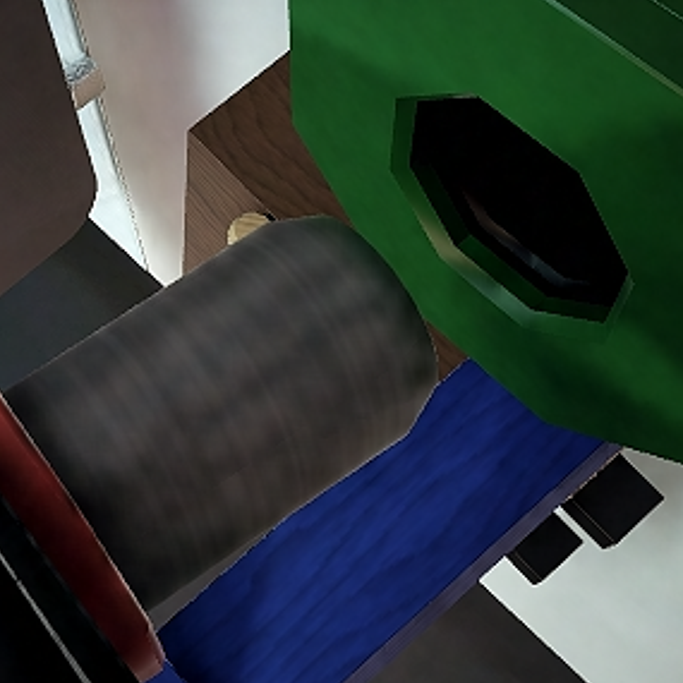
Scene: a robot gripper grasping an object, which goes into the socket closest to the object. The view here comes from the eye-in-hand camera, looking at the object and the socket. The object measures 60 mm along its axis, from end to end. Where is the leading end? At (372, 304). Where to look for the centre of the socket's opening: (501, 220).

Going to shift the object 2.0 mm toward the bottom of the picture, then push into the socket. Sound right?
Not yet. Swing the object's back end 7 degrees toward the bottom of the picture, pivoting on its leading end. Then make that move, and guide it straight in.
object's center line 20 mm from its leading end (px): (205, 414)
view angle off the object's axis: 70 degrees
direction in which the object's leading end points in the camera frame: [0.83, -0.55, 0.13]
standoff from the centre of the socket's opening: 16.1 mm
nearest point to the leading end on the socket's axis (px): (385, 319)
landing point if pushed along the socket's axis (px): (487, 207)
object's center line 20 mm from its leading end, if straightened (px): (221, 432)
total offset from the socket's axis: 2.0 mm
